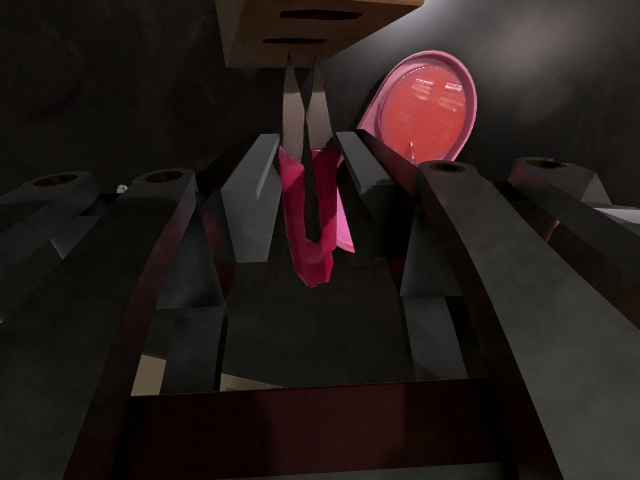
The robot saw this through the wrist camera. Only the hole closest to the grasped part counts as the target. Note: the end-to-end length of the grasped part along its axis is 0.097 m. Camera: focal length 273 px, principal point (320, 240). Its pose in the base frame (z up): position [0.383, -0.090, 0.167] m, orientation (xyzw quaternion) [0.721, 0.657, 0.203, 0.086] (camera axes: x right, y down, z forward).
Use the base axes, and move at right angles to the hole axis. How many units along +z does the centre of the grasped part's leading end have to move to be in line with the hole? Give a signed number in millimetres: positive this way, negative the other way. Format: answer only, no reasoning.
2

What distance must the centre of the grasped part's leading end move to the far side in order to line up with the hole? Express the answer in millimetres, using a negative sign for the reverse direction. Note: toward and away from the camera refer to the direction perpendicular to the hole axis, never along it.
-2

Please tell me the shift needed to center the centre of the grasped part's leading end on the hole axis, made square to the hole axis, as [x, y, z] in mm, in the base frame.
[0.0, -2.1, 2.1]

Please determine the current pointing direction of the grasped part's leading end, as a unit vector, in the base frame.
[-1.00, 0.01, -0.01]

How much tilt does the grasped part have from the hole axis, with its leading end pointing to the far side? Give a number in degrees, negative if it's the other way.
0

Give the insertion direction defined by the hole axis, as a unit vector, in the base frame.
[-1.00, 0.00, 0.00]

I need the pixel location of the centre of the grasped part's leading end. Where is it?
(301, 52)

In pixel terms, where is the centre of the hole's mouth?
(295, 40)

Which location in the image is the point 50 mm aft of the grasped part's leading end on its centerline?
(310, 191)

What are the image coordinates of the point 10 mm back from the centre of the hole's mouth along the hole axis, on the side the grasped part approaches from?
(298, 74)

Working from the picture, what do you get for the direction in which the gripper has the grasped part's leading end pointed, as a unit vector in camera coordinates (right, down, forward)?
[-0.05, -0.92, -0.40]

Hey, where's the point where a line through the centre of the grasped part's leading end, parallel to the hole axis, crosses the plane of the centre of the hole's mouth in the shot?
(301, 42)

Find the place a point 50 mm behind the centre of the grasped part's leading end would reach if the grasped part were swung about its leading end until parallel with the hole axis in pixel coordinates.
(311, 191)

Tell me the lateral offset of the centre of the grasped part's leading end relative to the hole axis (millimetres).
3 mm
